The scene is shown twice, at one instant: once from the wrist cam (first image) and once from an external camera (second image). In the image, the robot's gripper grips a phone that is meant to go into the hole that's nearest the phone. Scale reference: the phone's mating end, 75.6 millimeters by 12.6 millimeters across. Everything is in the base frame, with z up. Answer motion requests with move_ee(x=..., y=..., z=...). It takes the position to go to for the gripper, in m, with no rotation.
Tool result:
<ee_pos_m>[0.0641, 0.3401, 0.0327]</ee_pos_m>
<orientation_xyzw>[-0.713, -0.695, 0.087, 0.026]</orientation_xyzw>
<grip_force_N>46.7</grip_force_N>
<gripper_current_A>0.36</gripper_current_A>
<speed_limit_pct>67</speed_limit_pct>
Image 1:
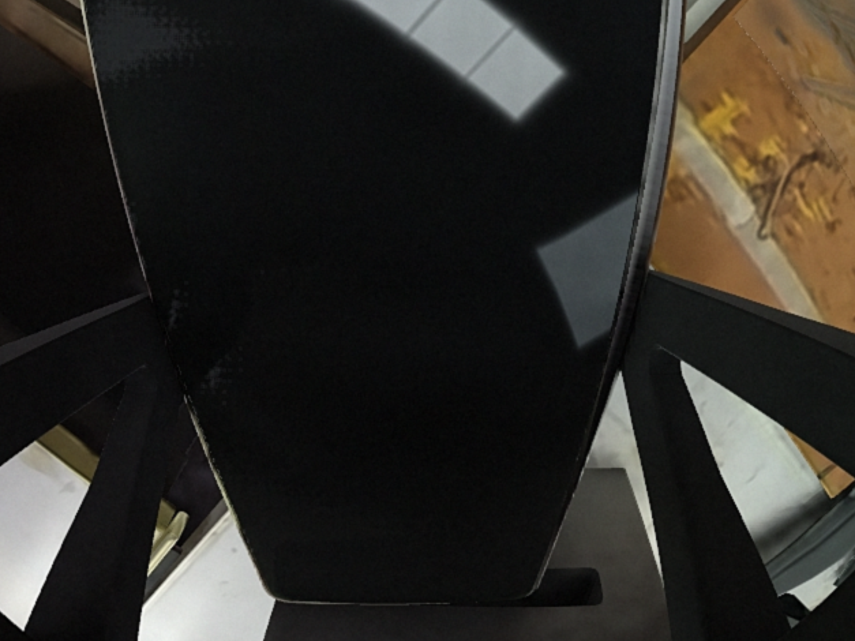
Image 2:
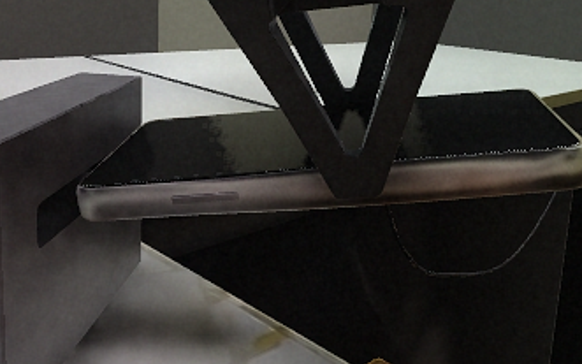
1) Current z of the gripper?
0.0327
